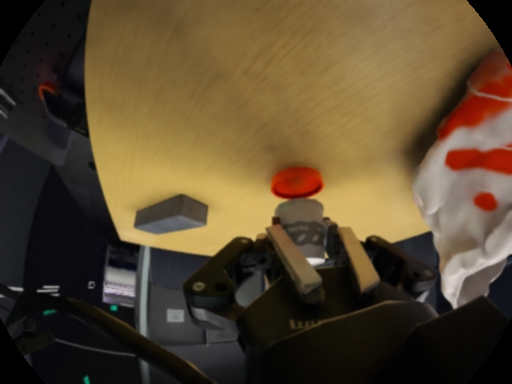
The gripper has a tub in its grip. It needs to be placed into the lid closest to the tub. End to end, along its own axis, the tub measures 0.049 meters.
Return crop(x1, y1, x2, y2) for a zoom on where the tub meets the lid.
crop(240, 160, 350, 270)
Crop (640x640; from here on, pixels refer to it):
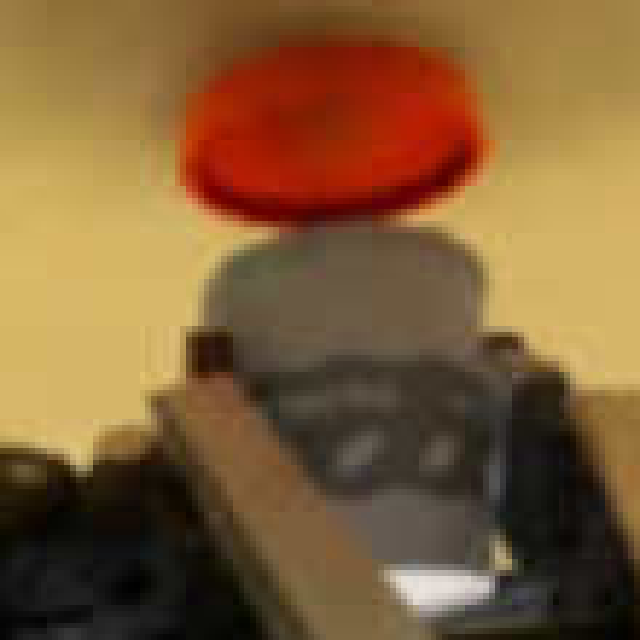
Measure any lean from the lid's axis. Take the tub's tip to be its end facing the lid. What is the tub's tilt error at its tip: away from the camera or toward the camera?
The tip is off by 6.9° away from the camera.
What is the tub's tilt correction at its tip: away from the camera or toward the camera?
The tip needs 6.9° toward the camera.
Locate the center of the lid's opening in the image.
(334, 169)
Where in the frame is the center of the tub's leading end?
(344, 292)
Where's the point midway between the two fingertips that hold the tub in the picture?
(347, 388)
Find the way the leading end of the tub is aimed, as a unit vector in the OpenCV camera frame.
[0.02, -0.84, 0.54]
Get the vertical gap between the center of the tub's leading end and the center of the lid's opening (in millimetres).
21.7
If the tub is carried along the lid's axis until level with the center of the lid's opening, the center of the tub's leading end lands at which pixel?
(332, 169)
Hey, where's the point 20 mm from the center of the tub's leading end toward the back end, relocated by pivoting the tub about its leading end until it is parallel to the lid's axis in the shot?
(354, 415)
